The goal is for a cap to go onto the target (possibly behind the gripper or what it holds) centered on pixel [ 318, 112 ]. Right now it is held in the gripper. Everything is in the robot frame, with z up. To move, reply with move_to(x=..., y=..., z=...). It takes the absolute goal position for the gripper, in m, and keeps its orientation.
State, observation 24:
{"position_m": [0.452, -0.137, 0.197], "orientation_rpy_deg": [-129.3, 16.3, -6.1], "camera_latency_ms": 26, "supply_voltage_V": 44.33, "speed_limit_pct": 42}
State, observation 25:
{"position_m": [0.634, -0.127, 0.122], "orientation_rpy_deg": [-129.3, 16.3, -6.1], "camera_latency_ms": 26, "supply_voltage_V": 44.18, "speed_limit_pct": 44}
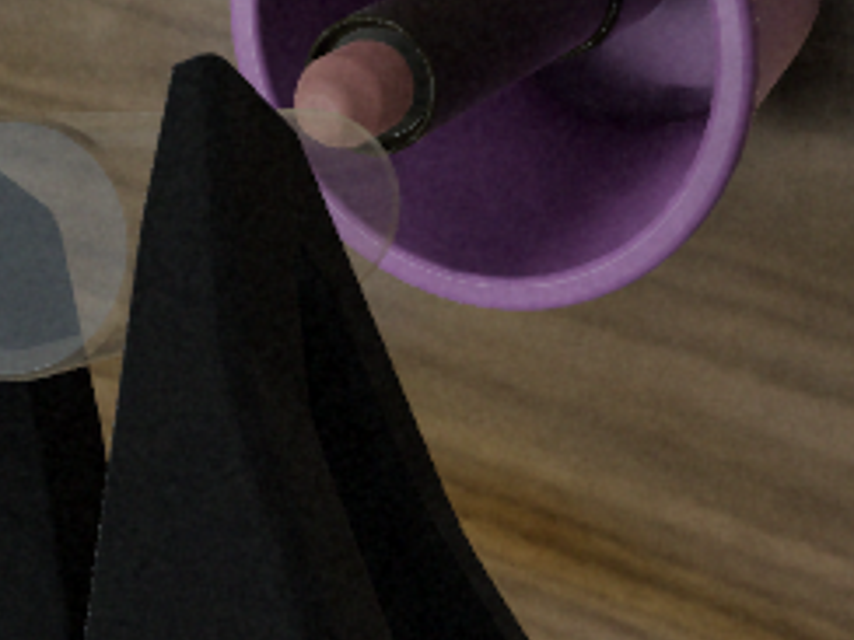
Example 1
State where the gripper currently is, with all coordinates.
[0.634, -0.127, 0.122]
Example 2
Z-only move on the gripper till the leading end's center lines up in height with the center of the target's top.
move_to(x=0.634, y=-0.127, z=0.115)
